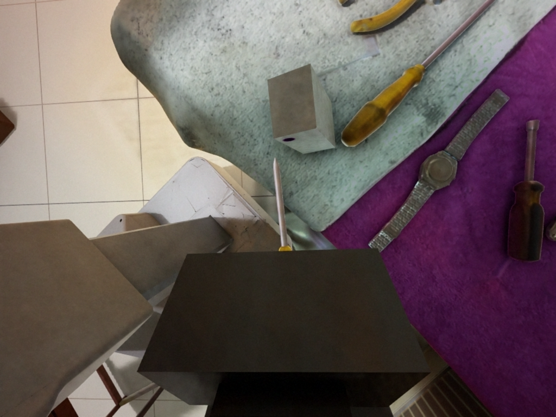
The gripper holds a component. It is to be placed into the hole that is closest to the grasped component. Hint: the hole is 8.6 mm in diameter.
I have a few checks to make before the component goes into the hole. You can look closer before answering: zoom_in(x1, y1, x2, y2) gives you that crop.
zoom_in(220, 110, 320, 210)
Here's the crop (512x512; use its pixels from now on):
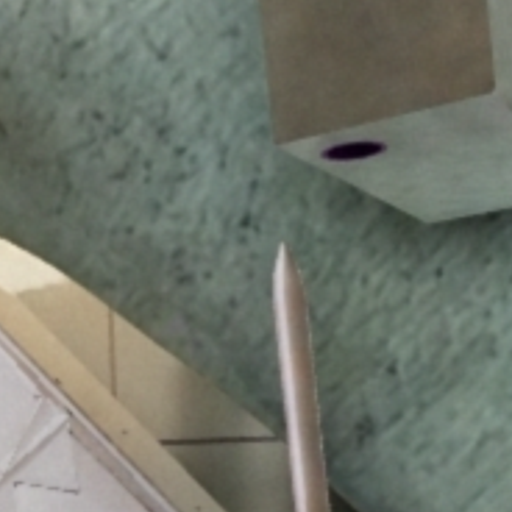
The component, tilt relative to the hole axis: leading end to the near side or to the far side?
Far side
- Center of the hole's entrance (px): (353, 151)
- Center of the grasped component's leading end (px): (283, 242)
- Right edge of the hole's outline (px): (381, 147)
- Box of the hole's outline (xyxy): [326, 142, 381, 159]
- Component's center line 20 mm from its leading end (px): (296, 369)
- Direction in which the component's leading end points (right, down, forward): [-0.10, -0.99, 0.08]
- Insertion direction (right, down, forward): [-0.10, -0.99, -0.02]
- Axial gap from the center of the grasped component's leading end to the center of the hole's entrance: 13.1 mm
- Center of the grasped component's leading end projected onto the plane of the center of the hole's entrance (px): (275, 157)
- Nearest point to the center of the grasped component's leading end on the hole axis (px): (362, 235)
